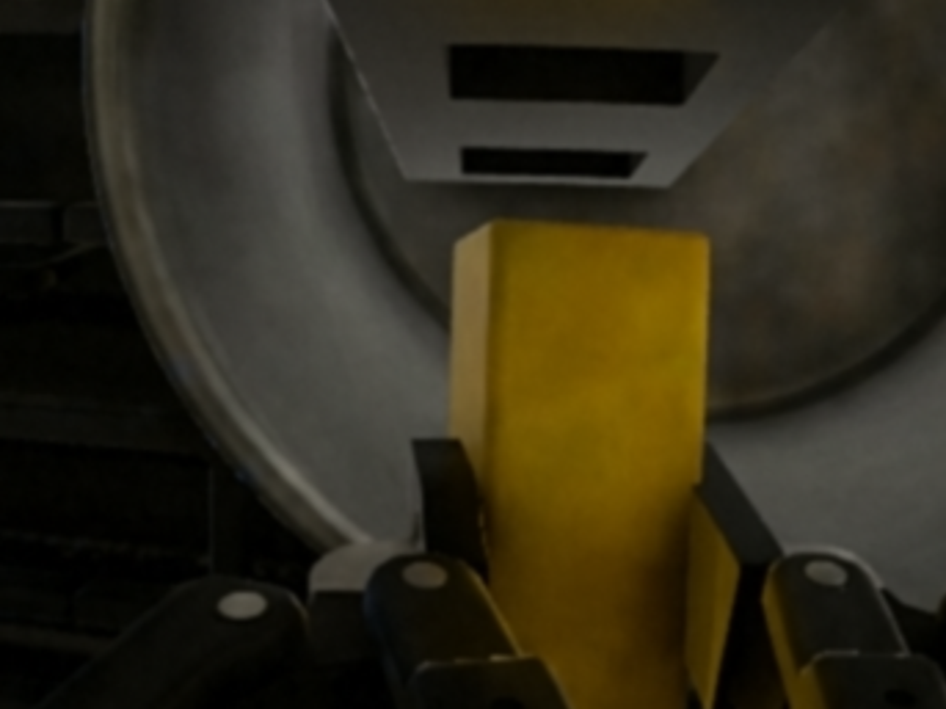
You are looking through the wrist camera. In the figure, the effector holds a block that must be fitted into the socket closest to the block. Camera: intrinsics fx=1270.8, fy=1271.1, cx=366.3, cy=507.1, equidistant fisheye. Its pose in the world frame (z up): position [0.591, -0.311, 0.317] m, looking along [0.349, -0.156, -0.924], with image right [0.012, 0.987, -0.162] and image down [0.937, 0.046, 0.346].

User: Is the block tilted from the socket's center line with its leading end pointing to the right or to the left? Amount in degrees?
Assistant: right, 1 deg
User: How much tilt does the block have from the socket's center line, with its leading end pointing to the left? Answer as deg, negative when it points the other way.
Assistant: -1
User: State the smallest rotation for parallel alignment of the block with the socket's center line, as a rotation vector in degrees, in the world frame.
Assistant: [0, 1, 1]
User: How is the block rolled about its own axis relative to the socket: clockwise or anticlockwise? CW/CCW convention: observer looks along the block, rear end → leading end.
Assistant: clockwise
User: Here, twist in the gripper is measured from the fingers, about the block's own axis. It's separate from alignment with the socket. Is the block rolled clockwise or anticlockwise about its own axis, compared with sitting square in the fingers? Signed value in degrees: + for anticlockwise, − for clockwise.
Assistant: -4
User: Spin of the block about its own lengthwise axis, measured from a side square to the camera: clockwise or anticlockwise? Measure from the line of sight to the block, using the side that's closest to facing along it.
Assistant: clockwise
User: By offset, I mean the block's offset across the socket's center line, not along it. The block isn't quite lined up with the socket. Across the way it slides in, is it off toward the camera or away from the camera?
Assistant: away
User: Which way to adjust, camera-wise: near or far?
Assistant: Near.
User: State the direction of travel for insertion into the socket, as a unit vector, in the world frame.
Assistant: [-0.97, -0.01, -0.24]
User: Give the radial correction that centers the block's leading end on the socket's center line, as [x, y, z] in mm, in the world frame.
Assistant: [-1.8, -0.2, 7.3]
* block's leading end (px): (575, 236)
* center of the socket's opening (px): (574, 77)
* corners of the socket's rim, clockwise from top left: (440, 43), (722, 53), (682, 107), (449, 100)
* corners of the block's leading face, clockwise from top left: (453, 240), (490, 217), (711, 232), (644, 252)
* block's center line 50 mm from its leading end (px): (560, 613)
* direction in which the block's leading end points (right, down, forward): [0.03, -0.99, -0.10]
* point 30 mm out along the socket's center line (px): (572, 310)
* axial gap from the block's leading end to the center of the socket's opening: 20 mm
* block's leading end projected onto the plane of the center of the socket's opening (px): (576, 89)
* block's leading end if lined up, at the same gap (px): (573, 229)
